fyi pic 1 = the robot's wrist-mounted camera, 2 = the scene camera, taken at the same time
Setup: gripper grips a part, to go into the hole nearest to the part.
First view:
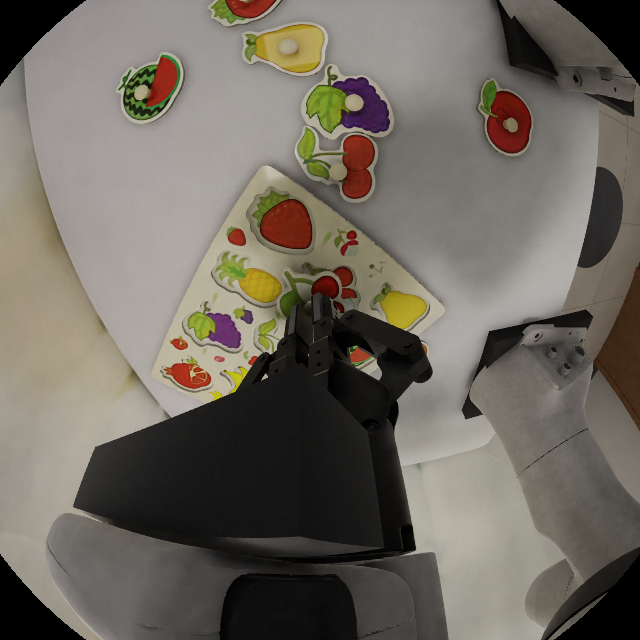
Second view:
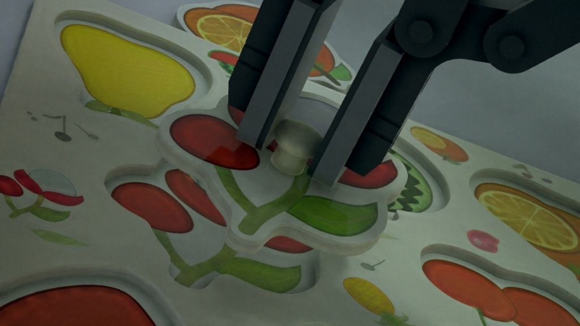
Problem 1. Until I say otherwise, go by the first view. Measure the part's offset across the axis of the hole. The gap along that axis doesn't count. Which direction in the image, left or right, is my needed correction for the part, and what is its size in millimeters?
Right, 14.9 mm
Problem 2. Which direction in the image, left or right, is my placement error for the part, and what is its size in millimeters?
Left, 14.9 mm
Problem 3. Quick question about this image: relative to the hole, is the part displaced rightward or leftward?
It's displaced leftward.
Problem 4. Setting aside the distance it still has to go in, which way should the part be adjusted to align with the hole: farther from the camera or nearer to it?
Farther
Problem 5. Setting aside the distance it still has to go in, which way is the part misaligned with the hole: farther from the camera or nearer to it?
Nearer
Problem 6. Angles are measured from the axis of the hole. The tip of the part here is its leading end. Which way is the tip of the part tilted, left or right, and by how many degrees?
Right, 2 degrees
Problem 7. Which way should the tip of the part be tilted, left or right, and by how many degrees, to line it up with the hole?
Left, 2 degrees
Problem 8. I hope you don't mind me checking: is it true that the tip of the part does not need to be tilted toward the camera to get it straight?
No
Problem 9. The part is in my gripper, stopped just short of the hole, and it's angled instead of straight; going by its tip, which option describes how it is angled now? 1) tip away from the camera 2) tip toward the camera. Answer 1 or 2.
1
